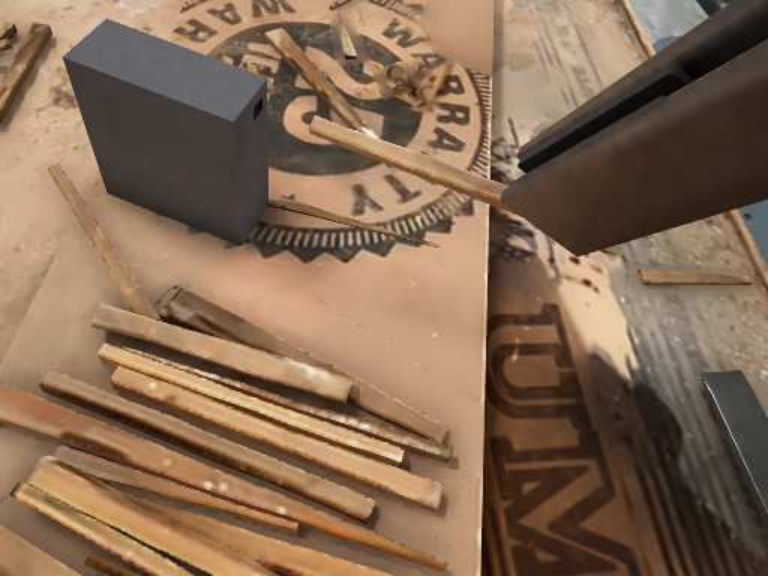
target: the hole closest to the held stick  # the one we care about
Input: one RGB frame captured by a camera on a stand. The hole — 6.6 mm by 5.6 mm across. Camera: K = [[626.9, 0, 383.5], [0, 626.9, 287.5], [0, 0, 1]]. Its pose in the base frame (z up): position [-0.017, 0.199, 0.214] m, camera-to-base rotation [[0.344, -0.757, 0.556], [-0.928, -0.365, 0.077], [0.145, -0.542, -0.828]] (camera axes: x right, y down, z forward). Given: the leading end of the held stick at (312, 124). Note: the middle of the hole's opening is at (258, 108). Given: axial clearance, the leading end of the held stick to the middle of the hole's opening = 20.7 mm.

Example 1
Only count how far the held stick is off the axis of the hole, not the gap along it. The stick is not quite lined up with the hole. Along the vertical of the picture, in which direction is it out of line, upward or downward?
Upward

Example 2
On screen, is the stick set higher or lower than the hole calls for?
higher

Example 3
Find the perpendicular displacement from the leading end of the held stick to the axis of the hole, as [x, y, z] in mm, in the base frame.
[4.8, 0.0, -6.7]

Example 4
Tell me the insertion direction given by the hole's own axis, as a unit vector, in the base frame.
[0.00, 1.00, 0.00]

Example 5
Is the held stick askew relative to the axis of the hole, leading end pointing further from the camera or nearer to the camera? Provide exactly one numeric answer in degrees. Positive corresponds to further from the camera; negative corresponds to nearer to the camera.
+1.0

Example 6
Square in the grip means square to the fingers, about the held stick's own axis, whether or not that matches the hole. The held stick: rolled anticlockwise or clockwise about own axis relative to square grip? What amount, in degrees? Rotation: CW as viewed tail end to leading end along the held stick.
Unclear from this view: probably between 8.0° clockwise and 27.0° anticlockwise. I'd look again from closer, or from another side.

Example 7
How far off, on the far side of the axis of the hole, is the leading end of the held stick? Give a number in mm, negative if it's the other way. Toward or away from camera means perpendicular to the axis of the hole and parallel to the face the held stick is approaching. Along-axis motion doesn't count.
-8

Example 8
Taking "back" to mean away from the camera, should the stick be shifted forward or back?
back

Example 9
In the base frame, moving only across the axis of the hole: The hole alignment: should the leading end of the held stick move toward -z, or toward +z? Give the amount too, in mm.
7 mm -z

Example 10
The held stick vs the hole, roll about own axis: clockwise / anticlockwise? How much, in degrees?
Can't tell exactly from this view: probably between 10.0° anticlockwise and 45.0° anticlockwise. I'd look again from closer, or from another side.

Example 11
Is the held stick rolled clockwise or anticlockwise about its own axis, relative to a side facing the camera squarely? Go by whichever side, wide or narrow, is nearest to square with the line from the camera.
clockwise

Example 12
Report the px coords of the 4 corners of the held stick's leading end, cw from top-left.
(315, 114), (316, 121), (310, 135), (308, 127)

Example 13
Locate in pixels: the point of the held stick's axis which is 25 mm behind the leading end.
(388, 153)

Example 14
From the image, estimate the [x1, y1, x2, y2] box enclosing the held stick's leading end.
[308, 114, 316, 135]

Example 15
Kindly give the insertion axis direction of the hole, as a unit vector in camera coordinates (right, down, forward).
[-0.93, -0.37, 0.08]

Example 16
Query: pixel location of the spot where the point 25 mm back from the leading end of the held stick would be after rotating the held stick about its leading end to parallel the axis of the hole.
(389, 153)

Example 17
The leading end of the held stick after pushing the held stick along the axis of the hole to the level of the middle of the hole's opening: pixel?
(250, 101)
